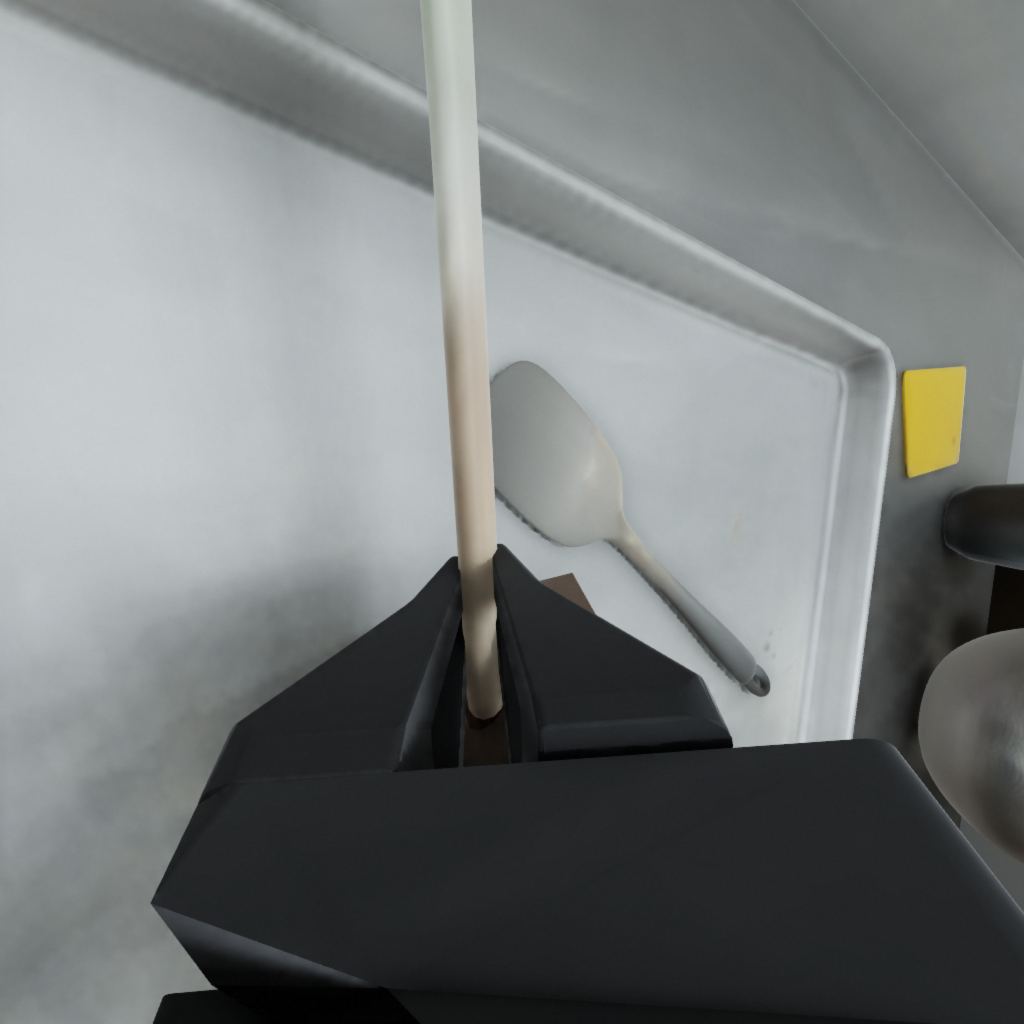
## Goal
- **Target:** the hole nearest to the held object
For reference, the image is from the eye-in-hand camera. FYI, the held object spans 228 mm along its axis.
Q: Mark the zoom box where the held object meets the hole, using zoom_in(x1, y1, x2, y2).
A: zoom_in(170, 360, 660, 850)
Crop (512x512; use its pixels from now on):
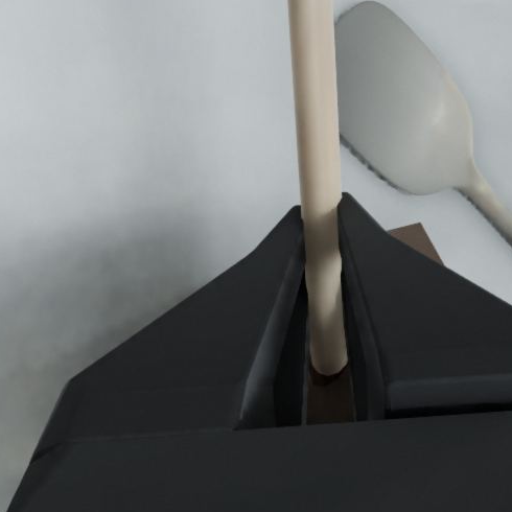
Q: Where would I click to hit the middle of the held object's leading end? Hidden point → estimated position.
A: (330, 358)
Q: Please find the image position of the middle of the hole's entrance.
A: (328, 350)
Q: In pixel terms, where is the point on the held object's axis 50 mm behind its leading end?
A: (318, 153)
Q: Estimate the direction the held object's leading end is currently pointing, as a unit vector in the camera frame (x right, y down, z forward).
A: [0.04, 0.97, 0.25]
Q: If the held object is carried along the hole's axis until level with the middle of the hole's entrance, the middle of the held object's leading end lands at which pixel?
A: (331, 362)
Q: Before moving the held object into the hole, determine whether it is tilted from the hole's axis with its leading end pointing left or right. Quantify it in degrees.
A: left, 11°
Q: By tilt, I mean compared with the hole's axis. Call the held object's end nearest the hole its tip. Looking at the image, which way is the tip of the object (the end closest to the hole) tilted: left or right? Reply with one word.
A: left
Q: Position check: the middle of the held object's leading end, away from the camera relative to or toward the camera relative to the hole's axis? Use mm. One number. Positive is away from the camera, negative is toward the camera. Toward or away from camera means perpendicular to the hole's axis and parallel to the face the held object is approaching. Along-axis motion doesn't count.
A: -5
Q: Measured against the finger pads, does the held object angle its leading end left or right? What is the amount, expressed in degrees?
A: 0°
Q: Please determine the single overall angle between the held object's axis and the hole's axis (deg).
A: 11°
